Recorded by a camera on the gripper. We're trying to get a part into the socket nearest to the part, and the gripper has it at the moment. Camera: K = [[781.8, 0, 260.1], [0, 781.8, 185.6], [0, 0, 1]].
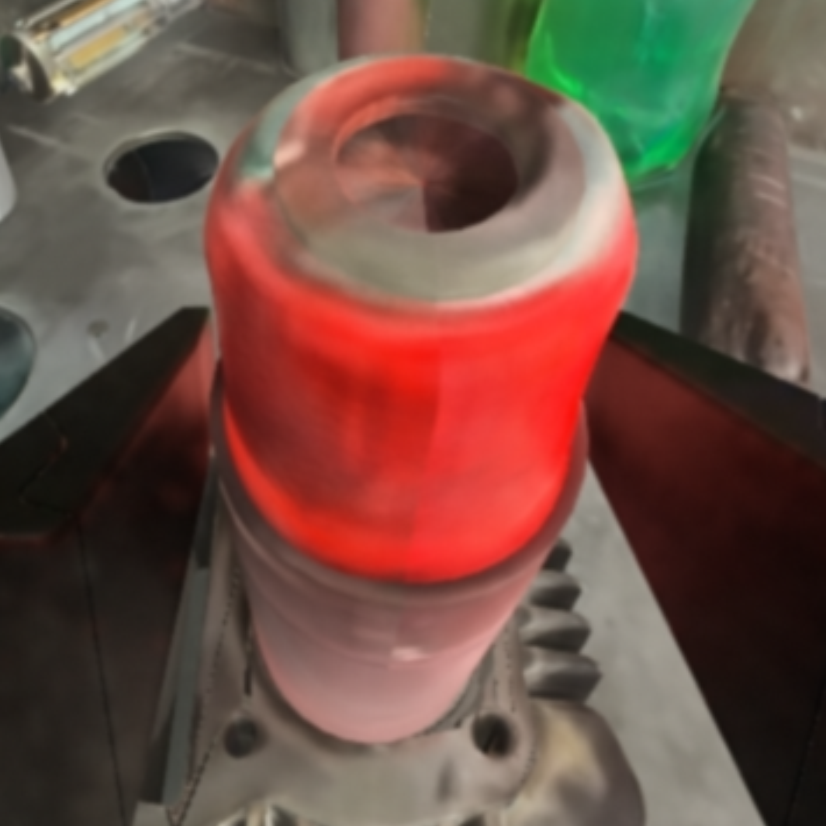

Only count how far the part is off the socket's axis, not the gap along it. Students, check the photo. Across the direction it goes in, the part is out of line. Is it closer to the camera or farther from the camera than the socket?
Closer
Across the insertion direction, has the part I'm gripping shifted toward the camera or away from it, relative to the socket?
It has shifted toward the camera.
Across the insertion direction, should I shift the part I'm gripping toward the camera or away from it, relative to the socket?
I should shift it away from the camera.
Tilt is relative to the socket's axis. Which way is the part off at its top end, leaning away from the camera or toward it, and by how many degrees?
Toward the camera, 6°
